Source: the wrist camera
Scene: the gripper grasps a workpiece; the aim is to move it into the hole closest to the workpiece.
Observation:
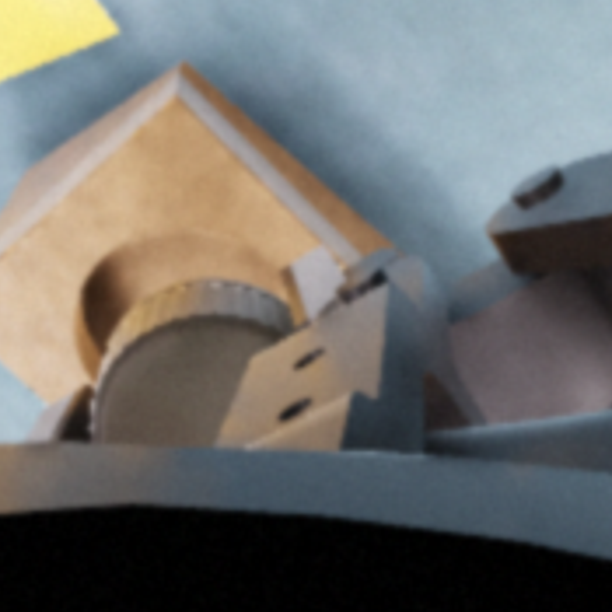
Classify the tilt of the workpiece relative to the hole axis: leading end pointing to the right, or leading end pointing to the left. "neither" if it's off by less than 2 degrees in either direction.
neither

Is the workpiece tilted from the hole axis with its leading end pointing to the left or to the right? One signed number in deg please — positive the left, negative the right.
0

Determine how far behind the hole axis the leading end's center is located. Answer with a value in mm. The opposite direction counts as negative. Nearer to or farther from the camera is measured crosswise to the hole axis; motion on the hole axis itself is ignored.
-4.2

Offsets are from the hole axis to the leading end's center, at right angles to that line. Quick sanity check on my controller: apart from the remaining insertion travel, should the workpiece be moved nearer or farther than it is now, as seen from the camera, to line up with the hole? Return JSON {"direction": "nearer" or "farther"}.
{"direction": "farther"}

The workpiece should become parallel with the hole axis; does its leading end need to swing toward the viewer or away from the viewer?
Toward

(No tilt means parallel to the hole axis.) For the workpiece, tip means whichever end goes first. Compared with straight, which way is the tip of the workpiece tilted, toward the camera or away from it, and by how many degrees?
Away from the camera, 9°
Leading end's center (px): [216, 387]
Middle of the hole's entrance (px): [188, 334]
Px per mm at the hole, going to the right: 6.5
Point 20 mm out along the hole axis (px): [187, 391]
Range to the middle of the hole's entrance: 18.0 cm
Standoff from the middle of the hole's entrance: 27.3 mm
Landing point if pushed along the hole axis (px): [214, 309]
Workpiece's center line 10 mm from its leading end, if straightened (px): [217, 423]
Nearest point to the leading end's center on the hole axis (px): [186, 415]
